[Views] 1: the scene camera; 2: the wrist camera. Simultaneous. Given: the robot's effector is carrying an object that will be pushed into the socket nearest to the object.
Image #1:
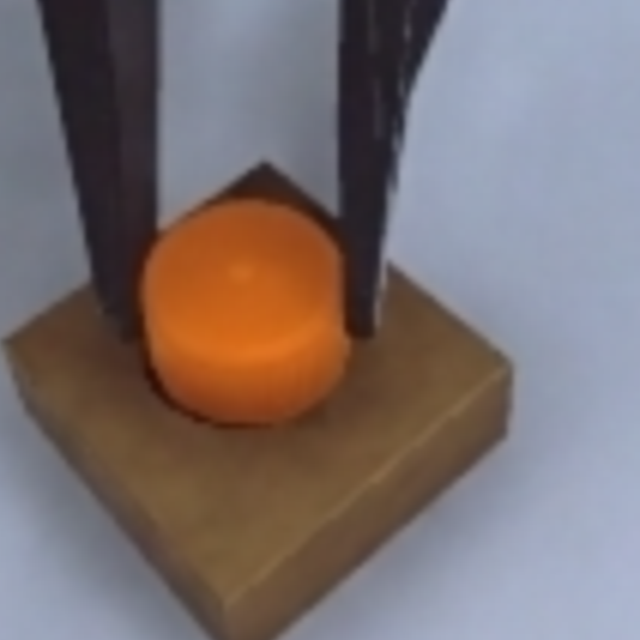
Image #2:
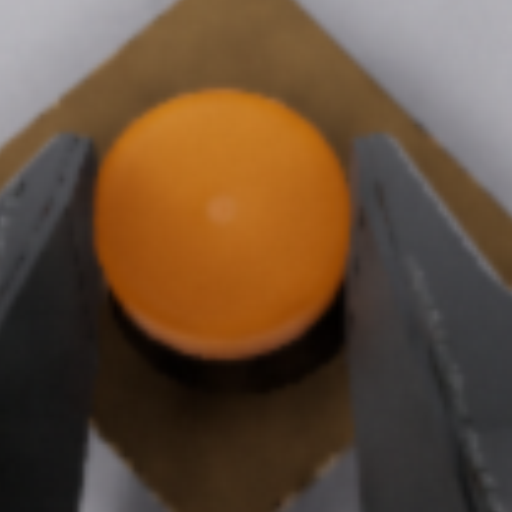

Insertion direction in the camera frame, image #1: [0.12, 0.73, 0.67]
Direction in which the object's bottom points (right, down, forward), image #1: [0.10, 0.74, 0.66]
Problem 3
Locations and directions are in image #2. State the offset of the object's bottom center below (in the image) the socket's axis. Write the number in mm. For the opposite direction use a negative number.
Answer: -2
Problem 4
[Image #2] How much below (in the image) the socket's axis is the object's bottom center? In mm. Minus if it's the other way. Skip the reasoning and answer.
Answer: -2
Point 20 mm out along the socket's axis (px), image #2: (234, 209)
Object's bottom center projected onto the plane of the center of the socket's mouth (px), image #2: (225, 242)
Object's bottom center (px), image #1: (249, 338)
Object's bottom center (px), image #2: (224, 238)
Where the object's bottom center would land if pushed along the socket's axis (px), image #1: (251, 347)
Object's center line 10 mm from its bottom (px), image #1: (242, 279)
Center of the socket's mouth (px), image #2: (236, 264)
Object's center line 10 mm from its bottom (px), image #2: (220, 212)
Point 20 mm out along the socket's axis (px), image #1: (223, 213)
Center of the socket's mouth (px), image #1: (242, 332)
